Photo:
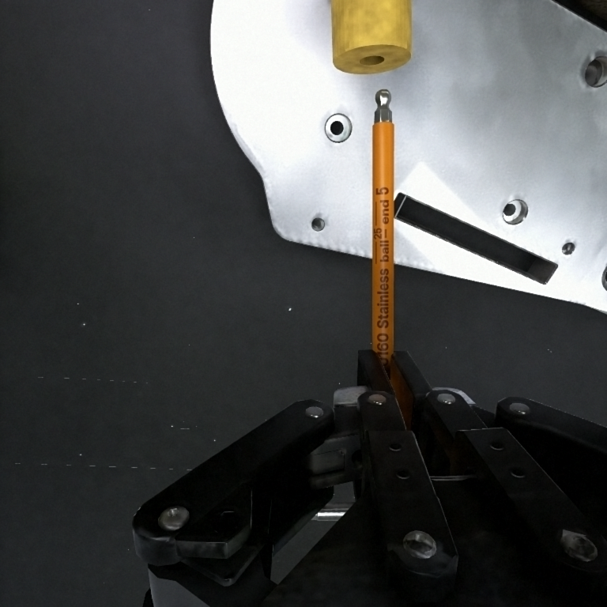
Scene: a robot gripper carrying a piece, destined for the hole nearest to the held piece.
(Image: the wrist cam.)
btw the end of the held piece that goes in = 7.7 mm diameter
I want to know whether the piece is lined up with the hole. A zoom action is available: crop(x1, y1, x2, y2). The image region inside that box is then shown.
crop(300, 10, 450, 160)
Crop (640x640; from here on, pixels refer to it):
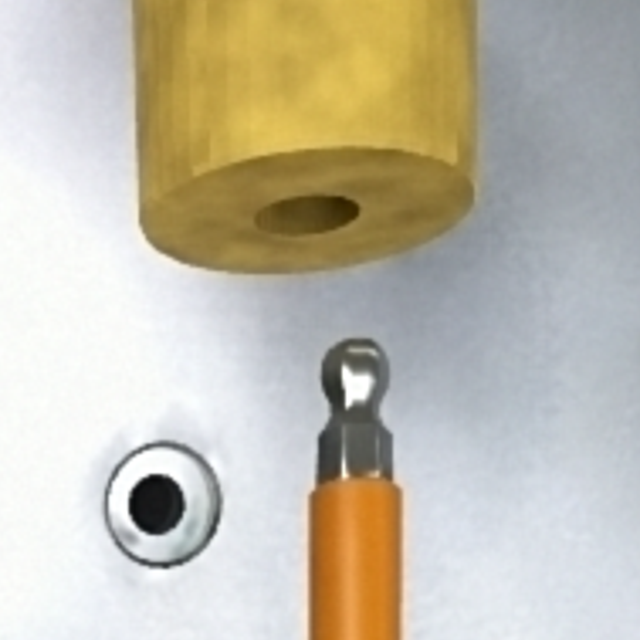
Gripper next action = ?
Tilt the piece's tail end 3 deg away from the viewer, pivoting on its leading end. Shift the piece 3.8 mm to the left. Then slide it straight in.
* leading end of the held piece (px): [355, 345]
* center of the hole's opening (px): [306, 215]
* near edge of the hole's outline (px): [305, 195]
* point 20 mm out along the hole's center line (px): [311, 467]
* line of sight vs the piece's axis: 70 deg
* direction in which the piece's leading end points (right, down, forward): [-0.01, -1.00, -0.08]
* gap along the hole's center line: 10.6 mm
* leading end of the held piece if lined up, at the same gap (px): [309, 350]
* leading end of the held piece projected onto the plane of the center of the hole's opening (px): [353, 210]
